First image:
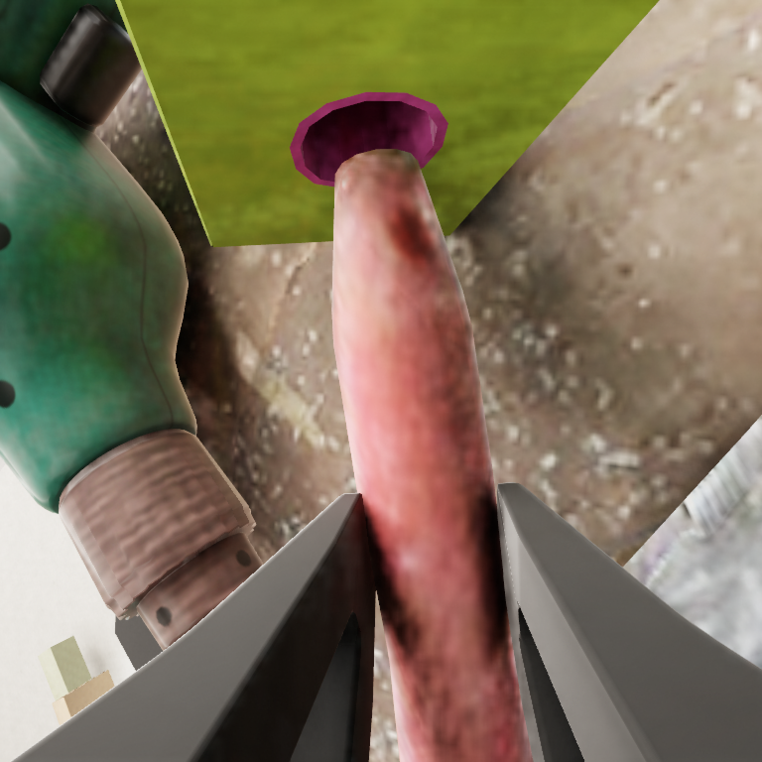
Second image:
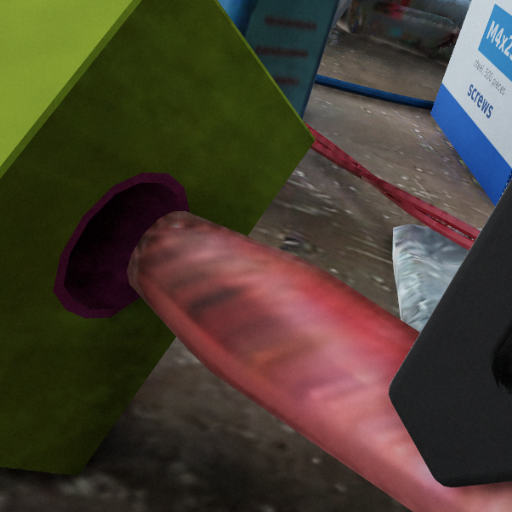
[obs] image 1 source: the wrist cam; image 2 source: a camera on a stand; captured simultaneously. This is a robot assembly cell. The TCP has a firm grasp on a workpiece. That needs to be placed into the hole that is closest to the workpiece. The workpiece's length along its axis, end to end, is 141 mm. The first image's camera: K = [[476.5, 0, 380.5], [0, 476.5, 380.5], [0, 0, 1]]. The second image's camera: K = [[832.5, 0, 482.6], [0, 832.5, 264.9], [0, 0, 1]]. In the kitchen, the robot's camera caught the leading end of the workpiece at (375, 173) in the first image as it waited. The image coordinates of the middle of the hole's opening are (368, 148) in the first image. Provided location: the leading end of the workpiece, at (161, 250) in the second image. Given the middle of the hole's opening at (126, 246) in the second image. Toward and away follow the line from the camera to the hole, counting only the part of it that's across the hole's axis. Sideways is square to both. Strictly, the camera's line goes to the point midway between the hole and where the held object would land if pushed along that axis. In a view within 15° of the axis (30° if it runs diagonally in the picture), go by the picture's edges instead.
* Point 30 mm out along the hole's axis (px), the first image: (393, 341)
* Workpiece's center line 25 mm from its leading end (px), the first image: (399, 340)
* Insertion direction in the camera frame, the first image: [-0.13, -0.99, 0.06]
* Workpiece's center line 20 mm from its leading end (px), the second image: (262, 317)
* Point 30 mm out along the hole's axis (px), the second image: (278, 343)
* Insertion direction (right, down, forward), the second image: [-0.84, -0.47, 0.27]
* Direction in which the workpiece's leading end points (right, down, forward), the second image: [-0.83, -0.49, 0.26]
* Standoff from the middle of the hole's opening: 5.3 mm
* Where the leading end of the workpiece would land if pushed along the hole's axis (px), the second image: (136, 233)
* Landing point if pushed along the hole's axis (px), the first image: (371, 139)
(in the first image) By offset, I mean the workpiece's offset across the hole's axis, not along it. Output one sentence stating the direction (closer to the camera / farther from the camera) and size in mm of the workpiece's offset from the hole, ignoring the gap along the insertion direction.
The workpiece is 2.4 mm closer to the camera.
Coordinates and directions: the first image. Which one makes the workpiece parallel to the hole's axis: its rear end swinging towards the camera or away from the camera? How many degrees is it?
Towards, 1 deg
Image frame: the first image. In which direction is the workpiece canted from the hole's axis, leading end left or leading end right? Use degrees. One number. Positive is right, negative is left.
-1
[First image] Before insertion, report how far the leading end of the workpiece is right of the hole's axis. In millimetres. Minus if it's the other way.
0.6
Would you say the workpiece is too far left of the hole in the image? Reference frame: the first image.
No
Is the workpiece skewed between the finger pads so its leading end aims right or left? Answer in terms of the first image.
Left
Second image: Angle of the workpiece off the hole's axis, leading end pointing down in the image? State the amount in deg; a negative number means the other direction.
-1
